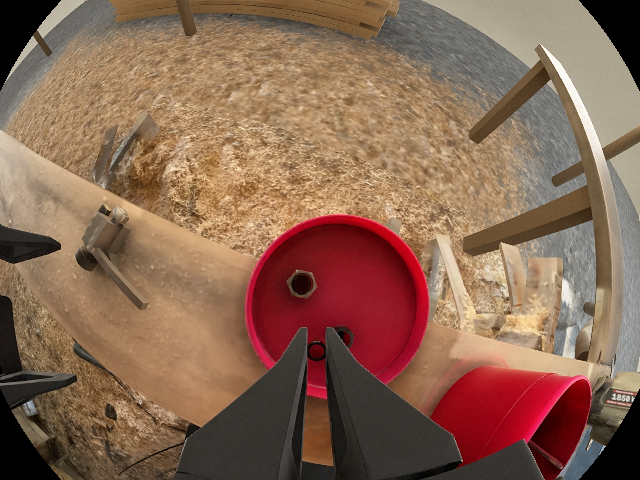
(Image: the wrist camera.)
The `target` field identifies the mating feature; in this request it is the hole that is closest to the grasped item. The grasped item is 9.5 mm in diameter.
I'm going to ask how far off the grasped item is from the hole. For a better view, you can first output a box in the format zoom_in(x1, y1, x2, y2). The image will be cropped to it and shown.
zoom_in(240, 290, 360, 410)
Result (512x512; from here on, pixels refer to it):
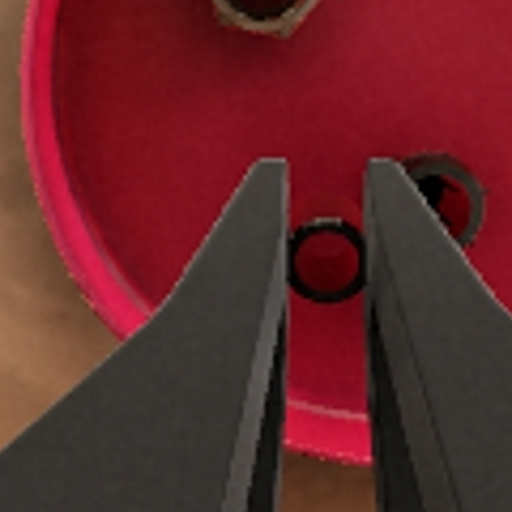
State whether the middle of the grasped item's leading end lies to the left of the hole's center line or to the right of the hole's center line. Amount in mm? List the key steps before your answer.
Leading end at (325, 230), hole at (435, 210)
Gap along the axis ≈ 19.5 mm
Pushed straight in, it lands at (310, 202)
Its miss has a component of 125.1 px to the left
Scale that way ≈ 7.24 px/mm
Offset = 125.1 / 7.24 = 17.3 mm
So: Left, 17.3 mm
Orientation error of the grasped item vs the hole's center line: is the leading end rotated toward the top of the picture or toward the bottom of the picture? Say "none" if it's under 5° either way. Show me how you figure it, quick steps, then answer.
Leading end at (325, 230)
10 mm back along its center line: (326, 250)
If it were straight, that would be at (335, 248)
The difference has a component of 1.9 px toward the bottom of the picture
At about 8.73 px/mm, that's 1.9 / 8.73 = 0.2 mm
Its back end leans asin(0.2 / 10) = 1° that way, so its leading end points toward the top of the picture
So: none
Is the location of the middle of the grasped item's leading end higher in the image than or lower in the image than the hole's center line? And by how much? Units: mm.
Higher, 1.7 mm
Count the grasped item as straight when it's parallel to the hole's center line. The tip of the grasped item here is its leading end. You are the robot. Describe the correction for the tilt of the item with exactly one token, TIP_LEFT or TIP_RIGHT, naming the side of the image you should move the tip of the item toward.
TIP_LEFT
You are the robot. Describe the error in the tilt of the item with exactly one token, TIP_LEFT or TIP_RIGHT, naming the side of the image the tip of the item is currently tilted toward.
TIP_RIGHT
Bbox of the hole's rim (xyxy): [399, 175, 471, 245]
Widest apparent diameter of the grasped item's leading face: 82 px
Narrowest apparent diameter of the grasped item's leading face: 77 px
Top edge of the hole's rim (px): (435, 174)
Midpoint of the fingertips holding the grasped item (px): (325, 201)
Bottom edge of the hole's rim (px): (435, 245)
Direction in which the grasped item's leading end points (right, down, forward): [-0.02, 0.20, 0.98]
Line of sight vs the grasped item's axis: 13°
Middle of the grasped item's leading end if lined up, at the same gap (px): (469, 238)
